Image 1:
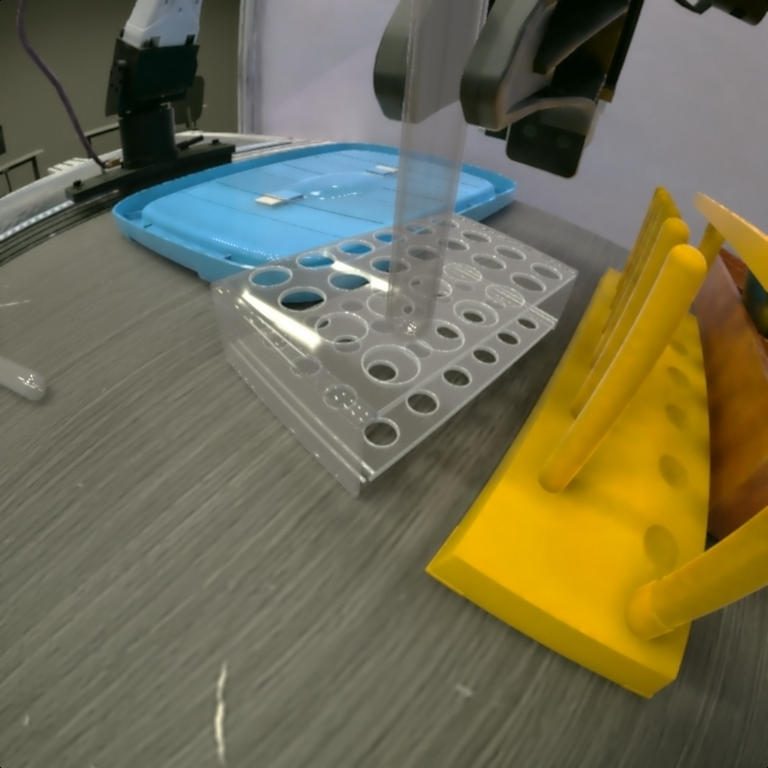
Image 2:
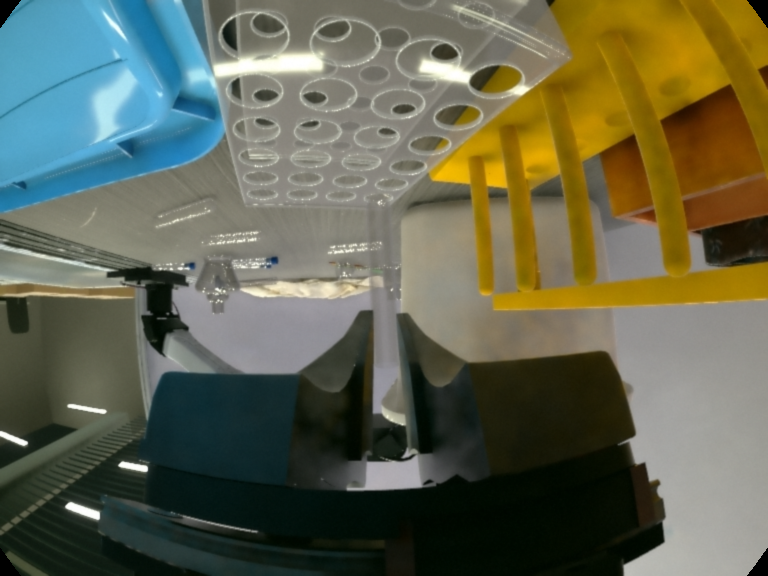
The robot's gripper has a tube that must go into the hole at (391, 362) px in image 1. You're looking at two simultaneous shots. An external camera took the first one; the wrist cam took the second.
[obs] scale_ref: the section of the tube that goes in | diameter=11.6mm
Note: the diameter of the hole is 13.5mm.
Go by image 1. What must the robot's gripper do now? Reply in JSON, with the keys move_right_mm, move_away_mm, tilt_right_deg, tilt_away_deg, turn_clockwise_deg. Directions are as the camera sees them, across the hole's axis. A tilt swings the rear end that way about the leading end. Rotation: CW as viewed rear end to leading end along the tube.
{"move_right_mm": -2.7, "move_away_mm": -8.9, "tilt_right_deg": 1, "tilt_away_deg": 6, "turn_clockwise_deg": 0}
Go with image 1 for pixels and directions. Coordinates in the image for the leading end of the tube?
(406,335)
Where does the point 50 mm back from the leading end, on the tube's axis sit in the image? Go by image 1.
(433,138)
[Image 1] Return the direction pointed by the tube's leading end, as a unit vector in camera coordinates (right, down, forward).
[-0.06, 0.63, 0.77]
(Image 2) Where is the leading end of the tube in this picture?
(377,196)
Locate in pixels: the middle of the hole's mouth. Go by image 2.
(378,198)
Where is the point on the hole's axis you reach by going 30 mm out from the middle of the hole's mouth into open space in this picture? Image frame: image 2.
(380,258)
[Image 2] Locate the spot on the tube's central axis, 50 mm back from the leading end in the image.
(383,305)
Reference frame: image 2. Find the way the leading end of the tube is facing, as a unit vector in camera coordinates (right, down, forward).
[-0.05, -1.00, -0.05]
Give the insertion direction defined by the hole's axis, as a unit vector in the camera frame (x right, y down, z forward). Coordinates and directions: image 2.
[-0.04, -1.00, 0.06]
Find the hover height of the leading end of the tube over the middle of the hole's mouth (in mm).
2.2 mm
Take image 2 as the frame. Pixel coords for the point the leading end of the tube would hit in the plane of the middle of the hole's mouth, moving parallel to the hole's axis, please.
(377,192)
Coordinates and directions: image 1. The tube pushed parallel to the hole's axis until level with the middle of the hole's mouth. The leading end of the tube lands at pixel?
(405,342)
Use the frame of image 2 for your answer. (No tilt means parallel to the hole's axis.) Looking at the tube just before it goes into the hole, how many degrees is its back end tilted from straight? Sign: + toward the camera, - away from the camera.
-5.9°
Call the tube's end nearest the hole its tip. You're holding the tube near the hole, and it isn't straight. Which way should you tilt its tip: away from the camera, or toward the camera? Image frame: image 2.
away
